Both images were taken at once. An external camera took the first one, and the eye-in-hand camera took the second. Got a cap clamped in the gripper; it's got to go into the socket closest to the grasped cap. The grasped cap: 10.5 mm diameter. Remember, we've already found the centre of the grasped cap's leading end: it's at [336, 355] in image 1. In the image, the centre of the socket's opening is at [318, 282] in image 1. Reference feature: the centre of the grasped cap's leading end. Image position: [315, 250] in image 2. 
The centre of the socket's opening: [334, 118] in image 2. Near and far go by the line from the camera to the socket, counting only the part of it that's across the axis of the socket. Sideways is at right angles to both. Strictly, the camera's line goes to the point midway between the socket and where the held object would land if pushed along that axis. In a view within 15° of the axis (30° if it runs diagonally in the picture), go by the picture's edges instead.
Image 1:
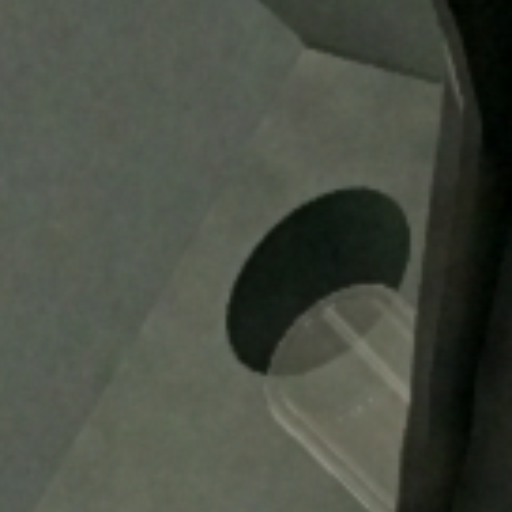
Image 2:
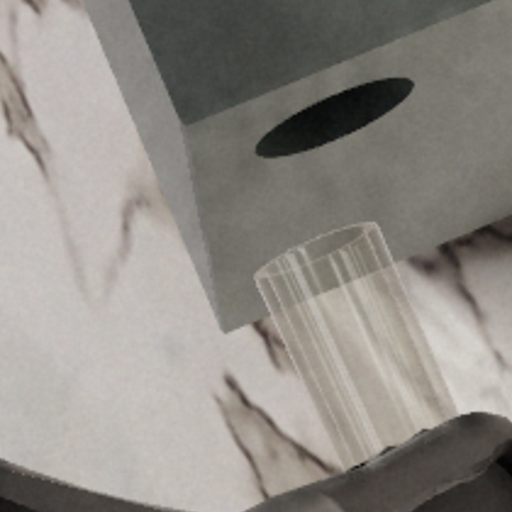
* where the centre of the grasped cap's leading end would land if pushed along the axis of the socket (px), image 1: [253, 274]
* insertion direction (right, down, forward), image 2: [-0.38, -0.88, 0.29]
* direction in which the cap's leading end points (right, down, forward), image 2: [-0.39, -0.88, 0.27]
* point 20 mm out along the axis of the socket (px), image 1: [504, 460]
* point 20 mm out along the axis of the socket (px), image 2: [439, 349]
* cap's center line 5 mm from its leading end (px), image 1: [382, 401]
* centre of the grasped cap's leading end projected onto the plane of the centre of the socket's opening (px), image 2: [269, 146]
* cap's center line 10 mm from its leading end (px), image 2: [367, 367]
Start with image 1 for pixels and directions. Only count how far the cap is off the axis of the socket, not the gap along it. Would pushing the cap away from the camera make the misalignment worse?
No
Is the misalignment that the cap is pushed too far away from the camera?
No
